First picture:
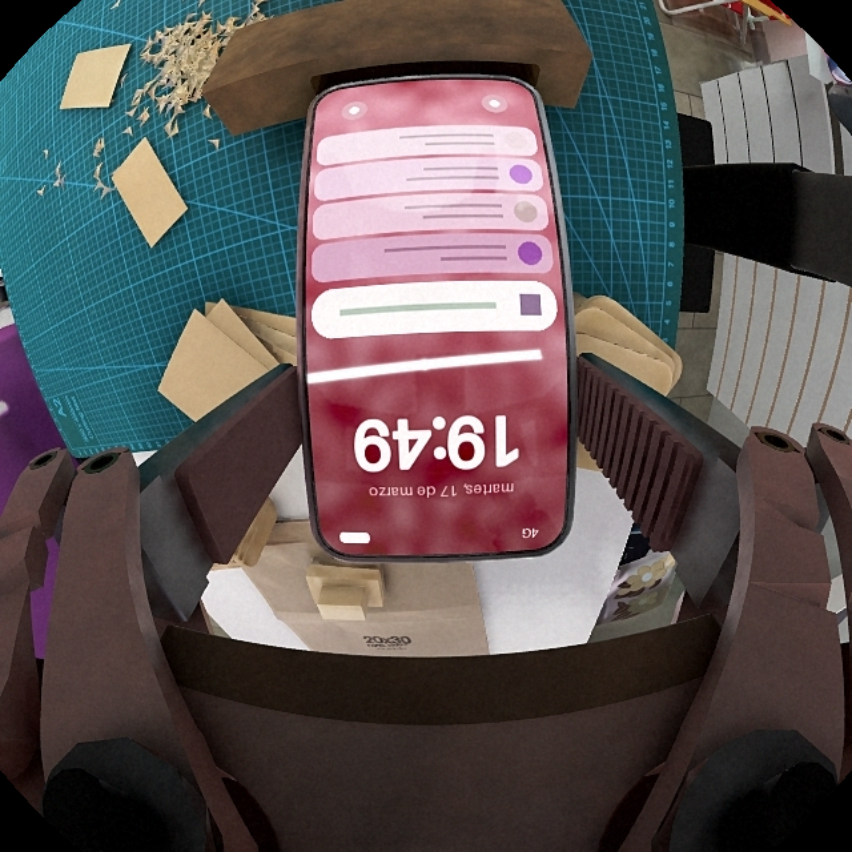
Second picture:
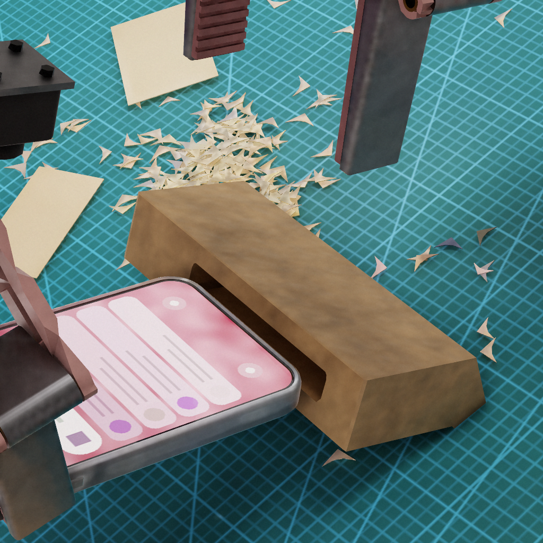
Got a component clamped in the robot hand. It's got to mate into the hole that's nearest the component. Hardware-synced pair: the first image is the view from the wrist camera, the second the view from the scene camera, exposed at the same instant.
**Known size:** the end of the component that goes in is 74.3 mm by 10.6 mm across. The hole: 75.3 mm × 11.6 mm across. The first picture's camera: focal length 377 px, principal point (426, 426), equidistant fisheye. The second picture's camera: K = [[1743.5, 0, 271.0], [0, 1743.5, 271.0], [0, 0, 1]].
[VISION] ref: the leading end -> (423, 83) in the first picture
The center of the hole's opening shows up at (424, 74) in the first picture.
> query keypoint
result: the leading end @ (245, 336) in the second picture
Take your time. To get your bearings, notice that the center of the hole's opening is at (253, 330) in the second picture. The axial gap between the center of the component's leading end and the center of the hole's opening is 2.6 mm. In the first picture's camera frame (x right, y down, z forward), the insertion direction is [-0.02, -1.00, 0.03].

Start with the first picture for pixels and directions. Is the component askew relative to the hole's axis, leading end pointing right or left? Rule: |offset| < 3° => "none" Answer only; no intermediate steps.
none
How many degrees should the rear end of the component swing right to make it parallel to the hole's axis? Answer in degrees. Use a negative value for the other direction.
-1
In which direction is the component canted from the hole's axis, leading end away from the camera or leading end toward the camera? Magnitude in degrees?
8° toward
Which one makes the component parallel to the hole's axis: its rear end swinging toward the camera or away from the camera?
toward
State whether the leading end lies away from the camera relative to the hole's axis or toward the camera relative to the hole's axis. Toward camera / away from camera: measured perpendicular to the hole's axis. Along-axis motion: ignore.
away
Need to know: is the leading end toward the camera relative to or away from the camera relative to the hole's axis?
away
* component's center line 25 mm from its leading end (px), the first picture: (426, 136)
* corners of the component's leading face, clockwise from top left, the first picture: (326, 84), (520, 74), (515, 94), (334, 102)
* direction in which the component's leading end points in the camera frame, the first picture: [-0.04, -0.99, -0.12]
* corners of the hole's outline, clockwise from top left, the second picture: (193, 261), (327, 373), (319, 404), (186, 290)
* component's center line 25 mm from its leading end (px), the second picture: (184, 356)
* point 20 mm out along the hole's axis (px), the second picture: (206, 338)
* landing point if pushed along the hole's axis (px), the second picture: (251, 335)
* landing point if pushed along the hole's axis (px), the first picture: (423, 78)
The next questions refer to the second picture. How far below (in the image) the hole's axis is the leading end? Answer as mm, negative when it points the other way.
1.5
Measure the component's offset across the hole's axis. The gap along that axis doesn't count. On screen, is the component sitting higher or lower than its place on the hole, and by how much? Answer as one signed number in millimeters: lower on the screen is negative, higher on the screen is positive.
-1.5 mm
